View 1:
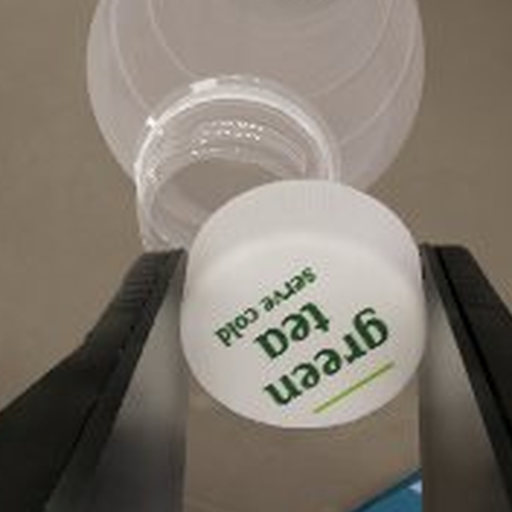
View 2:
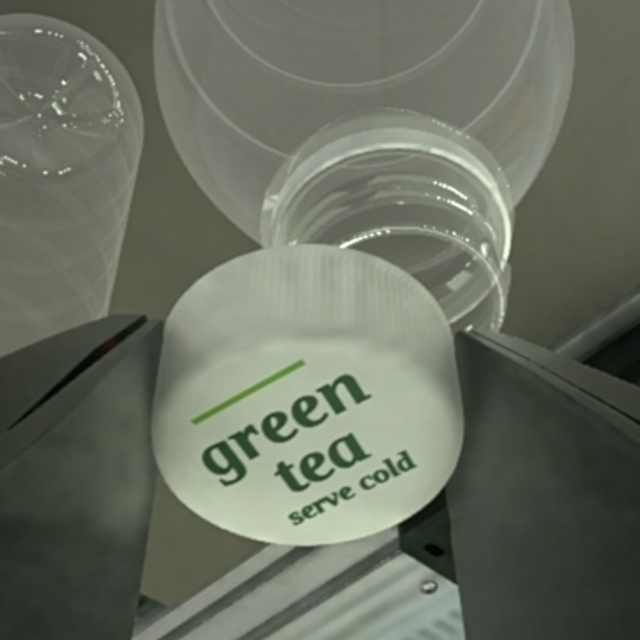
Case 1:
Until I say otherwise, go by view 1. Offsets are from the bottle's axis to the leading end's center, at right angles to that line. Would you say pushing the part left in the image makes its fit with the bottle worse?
No
